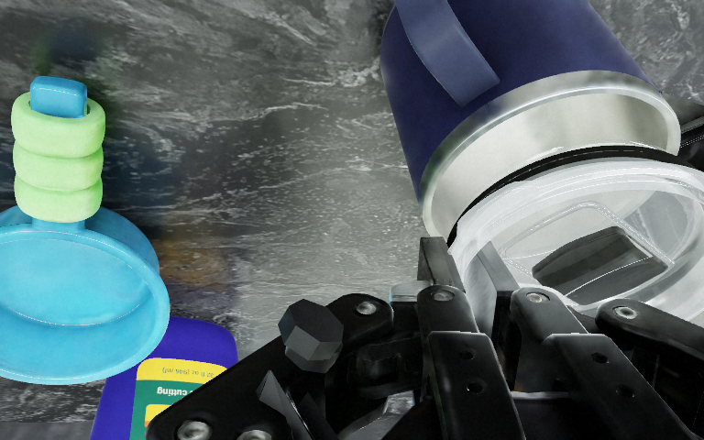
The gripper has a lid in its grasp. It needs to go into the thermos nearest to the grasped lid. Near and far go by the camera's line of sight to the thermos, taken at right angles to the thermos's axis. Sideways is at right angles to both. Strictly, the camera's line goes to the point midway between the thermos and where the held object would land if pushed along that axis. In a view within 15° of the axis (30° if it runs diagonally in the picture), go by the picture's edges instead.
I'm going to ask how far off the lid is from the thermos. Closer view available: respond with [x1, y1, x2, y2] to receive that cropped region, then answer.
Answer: [314, 0, 704, 390]
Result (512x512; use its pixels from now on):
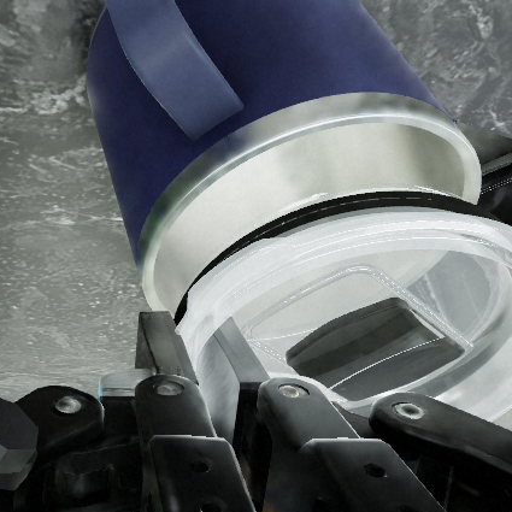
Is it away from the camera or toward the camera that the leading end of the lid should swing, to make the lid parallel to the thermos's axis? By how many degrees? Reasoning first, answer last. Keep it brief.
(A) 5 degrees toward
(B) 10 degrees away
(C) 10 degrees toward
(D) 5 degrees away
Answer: If it were straight, the lid would be seen about 60° from end-on
It's seen about 50° from end-on
Its tail end leans 60 - 50 = 10° toward the camera, so its leading end points away from the camera
Final answer: C
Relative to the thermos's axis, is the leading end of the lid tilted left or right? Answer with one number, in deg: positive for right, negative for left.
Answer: +3
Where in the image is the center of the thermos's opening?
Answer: (307, 250)
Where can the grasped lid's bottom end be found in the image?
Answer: (332, 306)
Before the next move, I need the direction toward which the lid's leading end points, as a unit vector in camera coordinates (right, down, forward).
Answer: [0.00, -0.71, 0.71]
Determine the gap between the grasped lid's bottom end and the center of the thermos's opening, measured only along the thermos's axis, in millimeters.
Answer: 18.5 mm
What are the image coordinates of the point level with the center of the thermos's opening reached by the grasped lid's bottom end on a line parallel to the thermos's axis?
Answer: (305, 252)
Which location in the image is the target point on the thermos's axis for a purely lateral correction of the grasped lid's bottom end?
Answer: (333, 305)
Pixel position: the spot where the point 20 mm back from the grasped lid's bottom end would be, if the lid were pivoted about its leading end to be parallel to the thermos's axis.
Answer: (365, 373)
